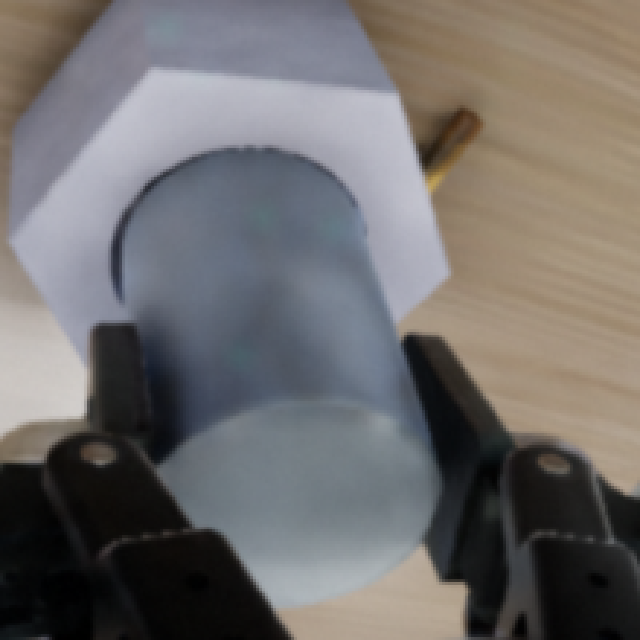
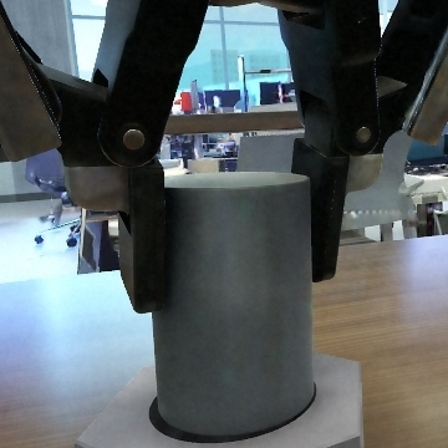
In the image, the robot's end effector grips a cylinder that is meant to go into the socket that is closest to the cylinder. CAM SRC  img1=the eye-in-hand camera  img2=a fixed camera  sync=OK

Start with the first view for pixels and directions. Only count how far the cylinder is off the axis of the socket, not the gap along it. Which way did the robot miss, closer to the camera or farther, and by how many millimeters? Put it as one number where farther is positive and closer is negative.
-2.6 mm

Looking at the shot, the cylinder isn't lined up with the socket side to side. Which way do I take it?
Left
